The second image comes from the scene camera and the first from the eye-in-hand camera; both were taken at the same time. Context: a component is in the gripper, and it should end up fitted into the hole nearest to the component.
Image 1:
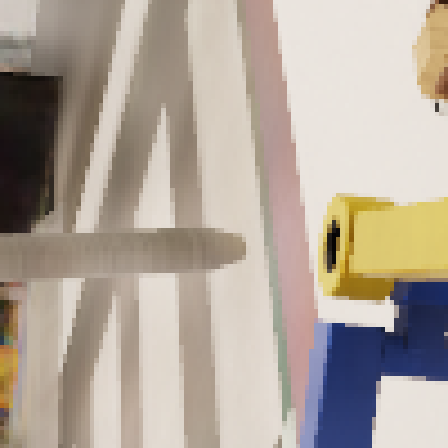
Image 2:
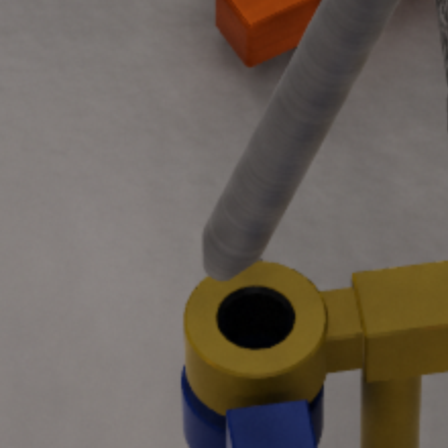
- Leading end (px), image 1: [241, 248]
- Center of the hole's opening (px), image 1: [331, 244]
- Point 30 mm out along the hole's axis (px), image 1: [111, 218]
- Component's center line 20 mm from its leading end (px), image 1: [104, 254]
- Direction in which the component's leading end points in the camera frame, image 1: [0.97, -0.02, 0.26]
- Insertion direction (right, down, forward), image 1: [0.99, 0.12, 0.01]
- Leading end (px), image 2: [220, 265]
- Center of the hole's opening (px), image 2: [255, 317]
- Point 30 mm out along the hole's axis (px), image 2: [253, 126]
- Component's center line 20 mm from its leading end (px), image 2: [275, 161]
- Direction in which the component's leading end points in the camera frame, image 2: [-0.28, 0.45, 0.85]
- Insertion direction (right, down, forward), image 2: [-0.02, 0.57, 0.82]
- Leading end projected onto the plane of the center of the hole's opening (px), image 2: [221, 336]
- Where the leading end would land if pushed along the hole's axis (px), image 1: [323, 257]

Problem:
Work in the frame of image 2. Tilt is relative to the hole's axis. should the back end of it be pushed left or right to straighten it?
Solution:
left

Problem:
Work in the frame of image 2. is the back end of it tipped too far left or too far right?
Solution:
right

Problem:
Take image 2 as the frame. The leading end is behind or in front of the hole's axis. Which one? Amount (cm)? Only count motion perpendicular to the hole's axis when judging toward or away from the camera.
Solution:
In front, 0.2 cm

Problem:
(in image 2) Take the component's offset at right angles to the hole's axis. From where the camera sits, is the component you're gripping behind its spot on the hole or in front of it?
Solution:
In front

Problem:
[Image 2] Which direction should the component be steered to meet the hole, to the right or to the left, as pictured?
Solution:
It should be steered to the right.

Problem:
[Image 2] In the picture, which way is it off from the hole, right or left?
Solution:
left

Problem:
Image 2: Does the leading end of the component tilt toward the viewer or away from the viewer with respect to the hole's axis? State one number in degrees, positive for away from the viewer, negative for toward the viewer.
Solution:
7

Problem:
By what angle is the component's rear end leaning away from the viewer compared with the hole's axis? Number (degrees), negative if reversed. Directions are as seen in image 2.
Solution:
-7
